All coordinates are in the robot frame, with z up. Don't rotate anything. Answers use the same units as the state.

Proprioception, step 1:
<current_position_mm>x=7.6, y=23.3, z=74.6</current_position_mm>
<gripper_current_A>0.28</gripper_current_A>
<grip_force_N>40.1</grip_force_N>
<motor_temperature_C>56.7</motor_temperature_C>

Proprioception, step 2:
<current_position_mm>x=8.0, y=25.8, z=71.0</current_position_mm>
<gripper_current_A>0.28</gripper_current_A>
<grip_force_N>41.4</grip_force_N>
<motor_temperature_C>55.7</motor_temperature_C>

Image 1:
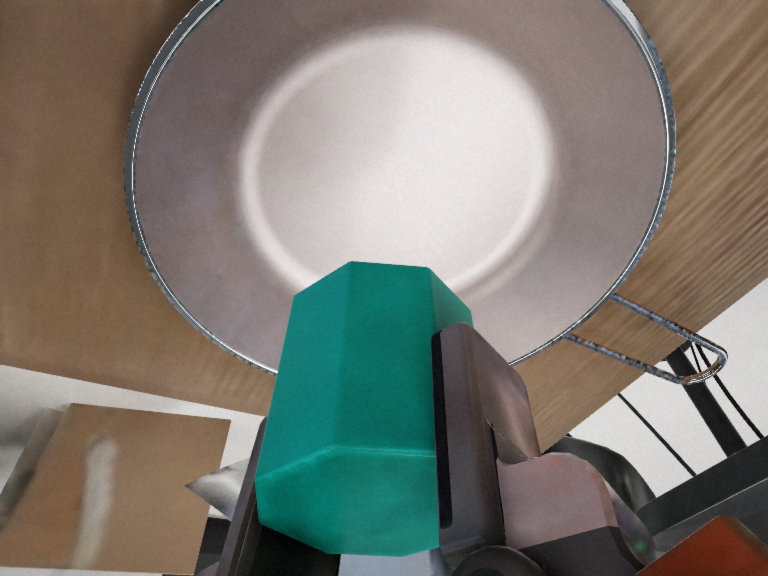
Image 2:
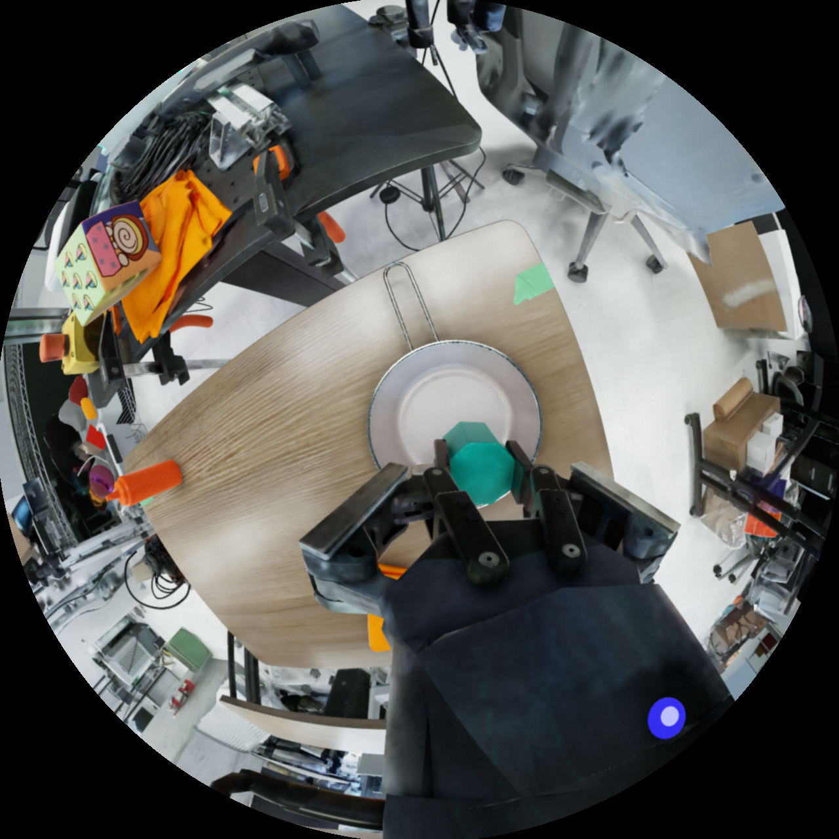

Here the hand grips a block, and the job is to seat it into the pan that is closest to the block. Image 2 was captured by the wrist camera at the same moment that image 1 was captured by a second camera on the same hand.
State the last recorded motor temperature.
55.7 C

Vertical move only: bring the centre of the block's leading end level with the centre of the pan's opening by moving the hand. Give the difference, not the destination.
x=0.0, y=0.0, z=-28.9

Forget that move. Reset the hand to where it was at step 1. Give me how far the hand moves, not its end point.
x=-0.4, y=-2.5, z=3.6

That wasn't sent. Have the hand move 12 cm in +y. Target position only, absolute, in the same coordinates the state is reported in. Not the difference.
x=8.0, y=145.8, z=71.0
